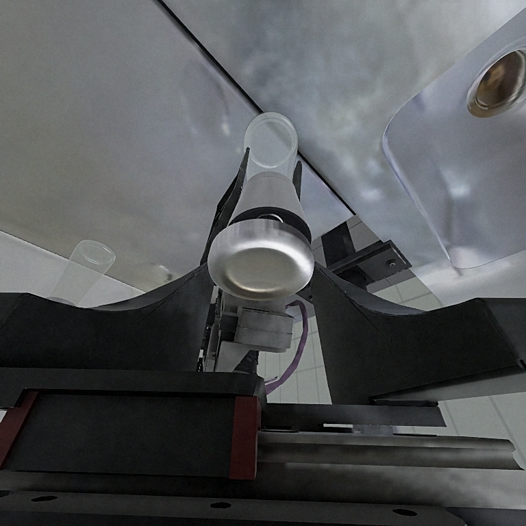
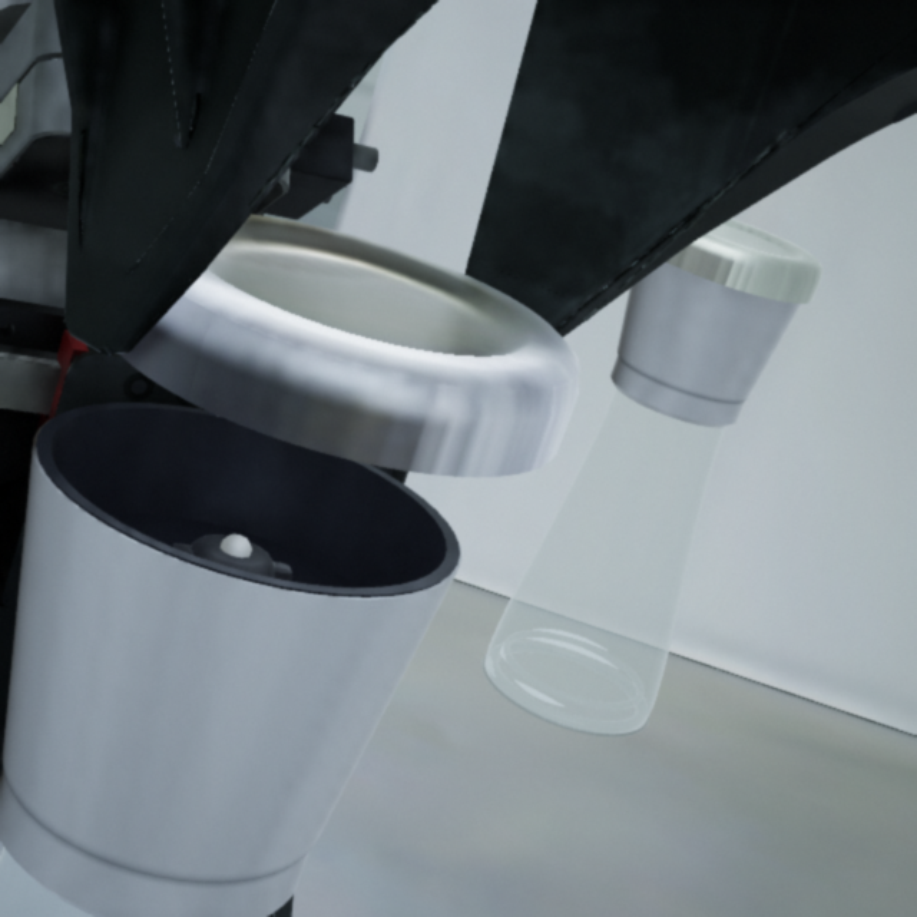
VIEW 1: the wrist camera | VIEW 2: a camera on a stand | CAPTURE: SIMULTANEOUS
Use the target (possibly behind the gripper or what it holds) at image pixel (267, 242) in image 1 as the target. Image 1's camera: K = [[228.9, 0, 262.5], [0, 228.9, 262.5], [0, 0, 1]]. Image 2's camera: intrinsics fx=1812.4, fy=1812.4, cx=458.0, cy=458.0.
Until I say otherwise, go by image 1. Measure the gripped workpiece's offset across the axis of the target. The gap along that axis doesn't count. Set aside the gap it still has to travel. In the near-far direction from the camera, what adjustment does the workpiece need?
Move it farther from the camera.
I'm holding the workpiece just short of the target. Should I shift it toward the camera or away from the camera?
I should shift it away from the camera.
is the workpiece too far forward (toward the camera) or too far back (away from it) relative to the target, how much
too far forward, 4.7 mm
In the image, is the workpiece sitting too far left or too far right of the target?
Left
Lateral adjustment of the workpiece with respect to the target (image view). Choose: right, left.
Right
